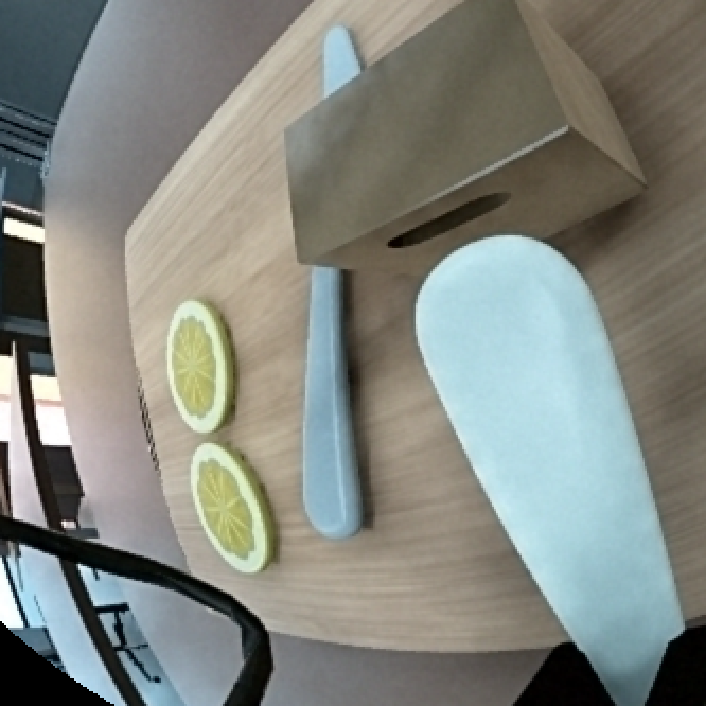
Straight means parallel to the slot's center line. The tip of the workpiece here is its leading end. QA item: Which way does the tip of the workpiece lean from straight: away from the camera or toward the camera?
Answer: The tip leans 5.9° toward the camera.
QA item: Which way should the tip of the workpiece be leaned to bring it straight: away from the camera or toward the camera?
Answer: The tip should be leaned 5.9° away from the camera.
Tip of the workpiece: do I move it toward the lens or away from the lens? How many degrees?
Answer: Away from the lens, 5.9°
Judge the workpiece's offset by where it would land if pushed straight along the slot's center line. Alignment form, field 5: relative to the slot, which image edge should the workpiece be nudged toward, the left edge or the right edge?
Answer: Left edge
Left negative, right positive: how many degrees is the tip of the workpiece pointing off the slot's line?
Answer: -4.2°
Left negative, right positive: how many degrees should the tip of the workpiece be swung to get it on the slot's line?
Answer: 4.2°
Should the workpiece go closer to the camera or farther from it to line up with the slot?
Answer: Farther
